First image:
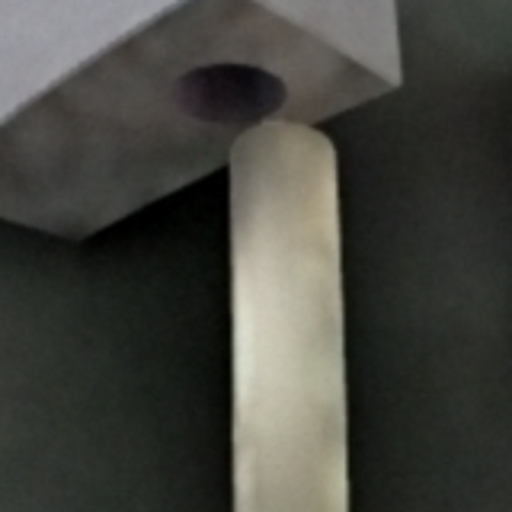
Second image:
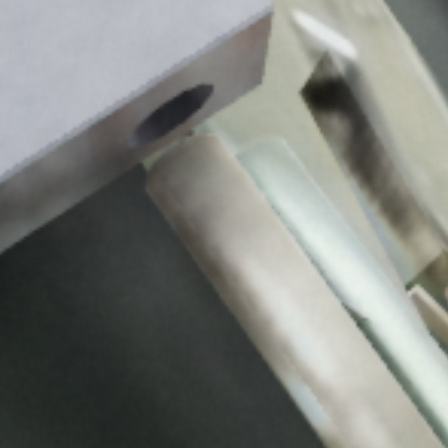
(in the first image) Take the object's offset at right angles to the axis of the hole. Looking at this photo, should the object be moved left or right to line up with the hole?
It should be moved left.
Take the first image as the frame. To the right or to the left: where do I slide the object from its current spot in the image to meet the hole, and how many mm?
To the left, 5.0 mm
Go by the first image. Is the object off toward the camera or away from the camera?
away from the camera
